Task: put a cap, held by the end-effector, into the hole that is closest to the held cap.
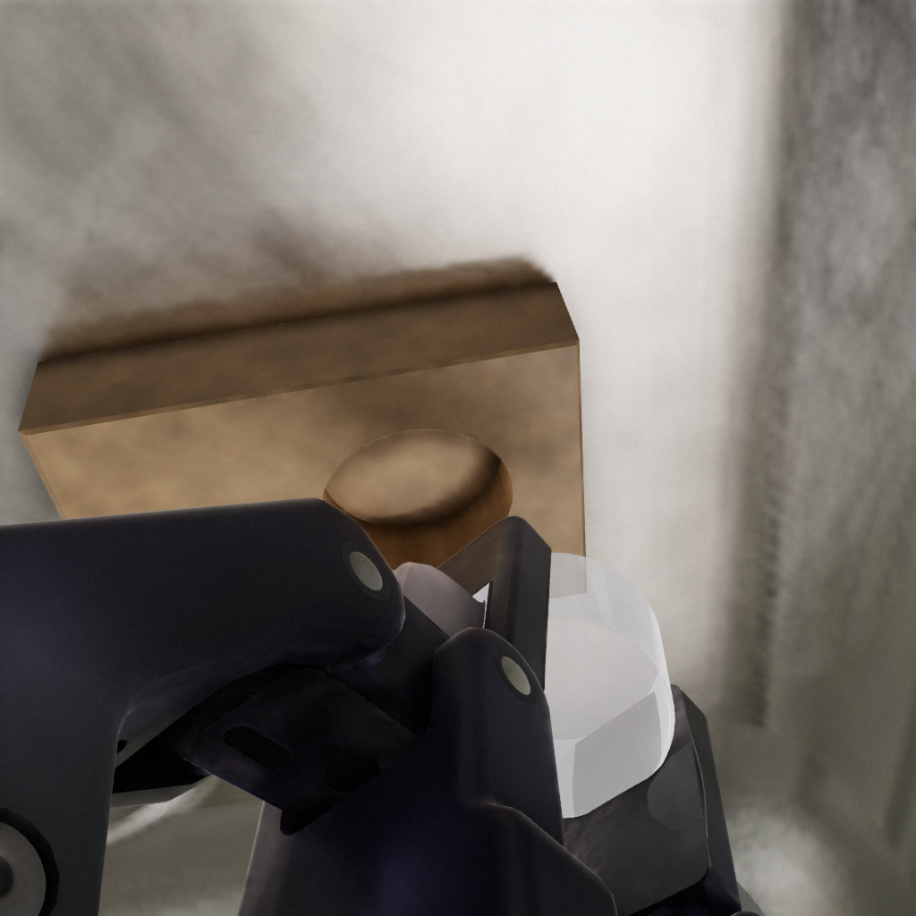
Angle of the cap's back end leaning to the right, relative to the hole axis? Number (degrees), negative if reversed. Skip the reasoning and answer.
-9
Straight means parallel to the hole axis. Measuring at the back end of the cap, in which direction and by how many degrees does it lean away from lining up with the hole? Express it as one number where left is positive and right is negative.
+9°
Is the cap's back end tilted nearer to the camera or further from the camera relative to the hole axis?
nearer
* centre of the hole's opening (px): [418, 504]
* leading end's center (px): [553, 649]
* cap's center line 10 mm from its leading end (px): [553, 688]
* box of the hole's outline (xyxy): [321, 428, 512, 570]
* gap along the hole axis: 3.24 cm
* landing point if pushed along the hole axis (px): [513, 493]
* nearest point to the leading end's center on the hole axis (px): [443, 663]
